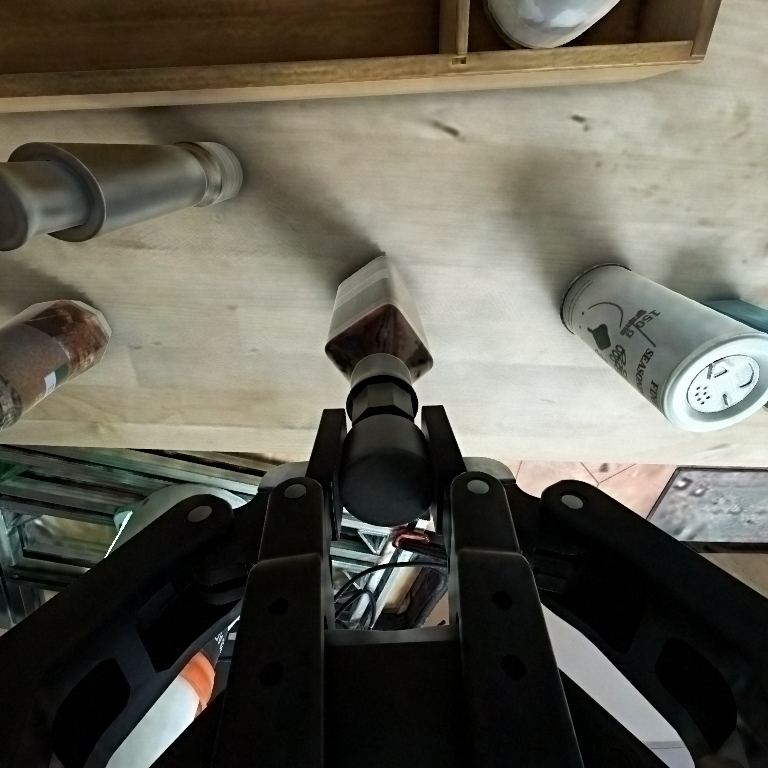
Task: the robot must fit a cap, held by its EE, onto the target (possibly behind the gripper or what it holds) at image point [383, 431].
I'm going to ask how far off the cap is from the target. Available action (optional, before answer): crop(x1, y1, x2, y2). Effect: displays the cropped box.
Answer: crop(300, 360, 450, 510)
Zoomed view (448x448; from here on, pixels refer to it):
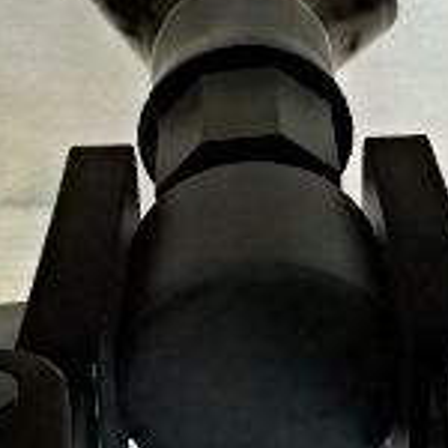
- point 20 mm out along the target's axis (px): (256, 342)
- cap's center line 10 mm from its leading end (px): (257, 334)
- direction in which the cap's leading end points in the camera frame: [-0.02, -0.44, 0.90]
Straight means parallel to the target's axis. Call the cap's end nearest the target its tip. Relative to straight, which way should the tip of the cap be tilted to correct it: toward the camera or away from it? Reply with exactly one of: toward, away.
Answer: toward
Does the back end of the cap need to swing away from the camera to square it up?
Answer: Yes
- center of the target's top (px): (250, 213)
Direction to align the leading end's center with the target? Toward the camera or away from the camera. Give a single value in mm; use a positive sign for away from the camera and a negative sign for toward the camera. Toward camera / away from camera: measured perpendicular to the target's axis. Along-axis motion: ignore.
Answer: 0.2
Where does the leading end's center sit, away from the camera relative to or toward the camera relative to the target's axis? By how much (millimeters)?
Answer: 0.2 mm toward
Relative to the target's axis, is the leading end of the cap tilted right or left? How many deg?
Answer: 0°
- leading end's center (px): (255, 272)
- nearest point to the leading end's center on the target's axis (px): (253, 273)
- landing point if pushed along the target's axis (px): (252, 212)
